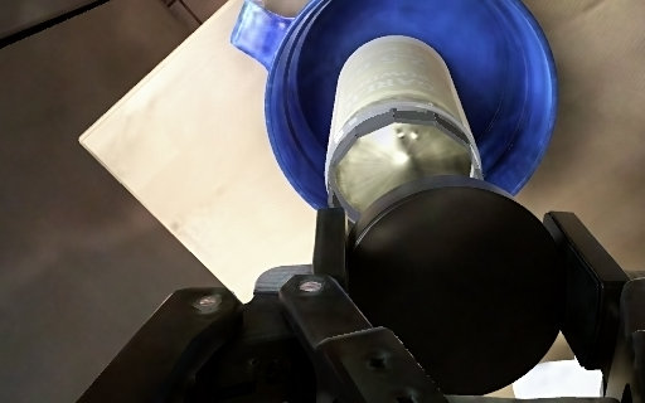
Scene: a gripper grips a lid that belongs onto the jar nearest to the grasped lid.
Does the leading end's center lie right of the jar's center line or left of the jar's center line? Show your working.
Leading end at [444, 277], jar at [404, 192]
Gap along the axis ≈ 39.6 mm
Pushed straight on, it lands at [429, 207]
Its miss has a component of 21.4 px right
Scale that way ≈ 3.39 px/mm
Offset = 21.4 / 3.39 = 6.3 mm
So: Right
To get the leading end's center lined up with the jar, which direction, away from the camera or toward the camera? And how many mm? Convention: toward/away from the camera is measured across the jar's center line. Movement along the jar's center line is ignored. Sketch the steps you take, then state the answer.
Leading end at [444, 277], jar at [404, 192]
Gap along the axis ≈ 39.6 mm
Pushed straight on, it lands at [429, 207]
Its miss has a component of 19.6 px away from the camera
Scale that way ≈ 3.04 px/mm
Offset = 19.6 / 3.04 = 6.4 mm
So: 6.4 mm toward
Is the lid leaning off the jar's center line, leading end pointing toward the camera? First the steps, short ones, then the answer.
Leading end at [444, 277]
10 mm back along its center line: [452, 292]
If it were straight, that would be at [449, 300]
The difference has a component of 7.1 px toward the camera
At about 3.66 px/mm, that's 7.1 / 3.66 = 1.9 mm
Its rear end leans asin(1.9 / 10) = 11° that way, so its leading end points away from the camera
So: No
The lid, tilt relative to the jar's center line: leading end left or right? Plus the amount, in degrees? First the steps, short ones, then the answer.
Leading end at [444, 277]
10 mm back along its center line: [452, 292]
If it were straight, that would be at [449, 300]
The difference has a component of 4.2 px right
At about 4.4 px/mm, that's 4.2 / 4.4 = 1.0 mm
Its rear end leans asin(1.0 / 10) = 6° that way, so its leading end points left
So: 6° left
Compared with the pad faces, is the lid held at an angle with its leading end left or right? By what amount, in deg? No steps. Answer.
0°
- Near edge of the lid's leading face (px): [424, 174]
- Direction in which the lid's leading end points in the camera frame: [0.00, -0.22, 0.97]
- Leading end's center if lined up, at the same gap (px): [414, 259]
